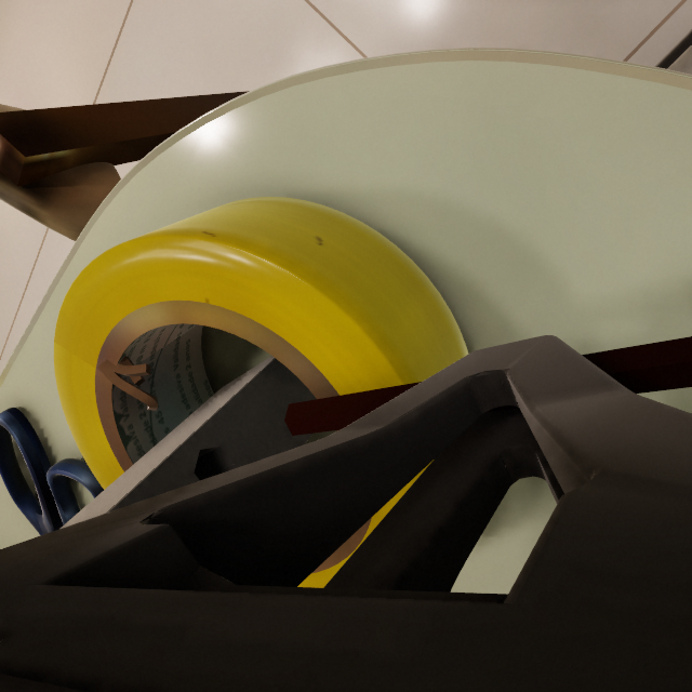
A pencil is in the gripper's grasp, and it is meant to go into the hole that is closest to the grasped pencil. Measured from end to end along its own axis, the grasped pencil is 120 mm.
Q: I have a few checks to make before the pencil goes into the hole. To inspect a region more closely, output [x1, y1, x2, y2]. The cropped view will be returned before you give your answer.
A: [70, 310, 360, 600]
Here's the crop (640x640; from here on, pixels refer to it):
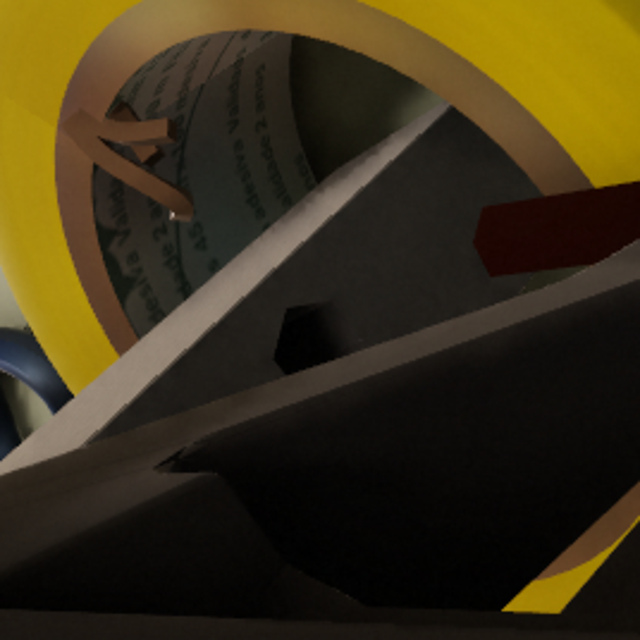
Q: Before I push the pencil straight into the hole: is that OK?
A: No. Tilt the pencil's back end 14° up in the image, pivoting on its leading end. Move the pencil 1.7 mm down in the image and 2.4 mm away from the camera. Then guide it straight in.
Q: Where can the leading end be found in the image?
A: [499, 240]
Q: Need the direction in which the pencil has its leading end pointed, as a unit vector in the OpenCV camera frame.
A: [-0.80, 0.18, 0.57]
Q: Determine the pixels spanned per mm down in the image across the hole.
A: 9.0
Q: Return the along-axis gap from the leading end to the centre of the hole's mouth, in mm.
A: 33.5 mm
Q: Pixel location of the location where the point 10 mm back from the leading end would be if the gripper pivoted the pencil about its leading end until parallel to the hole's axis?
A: [572, 202]
